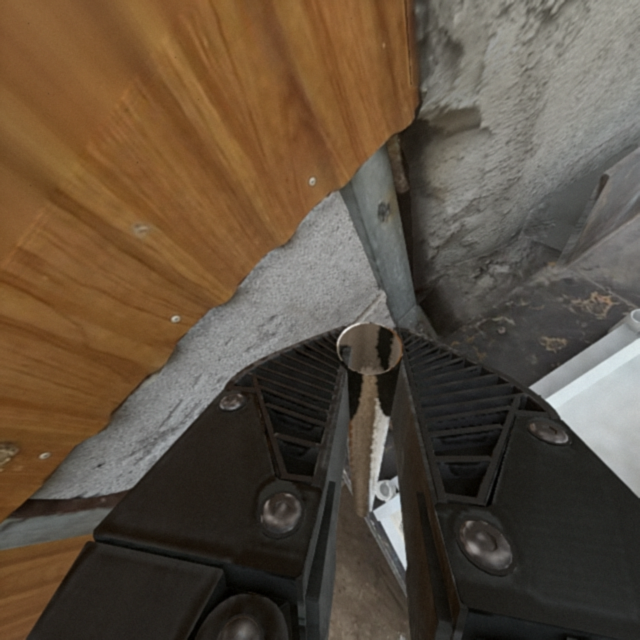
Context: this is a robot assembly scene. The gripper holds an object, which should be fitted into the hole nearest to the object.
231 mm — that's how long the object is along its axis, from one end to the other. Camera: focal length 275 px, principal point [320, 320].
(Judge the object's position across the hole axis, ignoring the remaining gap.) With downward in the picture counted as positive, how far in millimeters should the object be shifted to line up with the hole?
-6.3 mm
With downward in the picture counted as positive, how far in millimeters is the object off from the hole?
+6.3 mm
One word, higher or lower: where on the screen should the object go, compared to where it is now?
higher
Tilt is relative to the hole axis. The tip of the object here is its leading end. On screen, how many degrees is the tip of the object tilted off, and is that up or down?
13°, down
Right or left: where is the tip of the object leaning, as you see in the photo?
left
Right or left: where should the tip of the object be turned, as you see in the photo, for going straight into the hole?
right
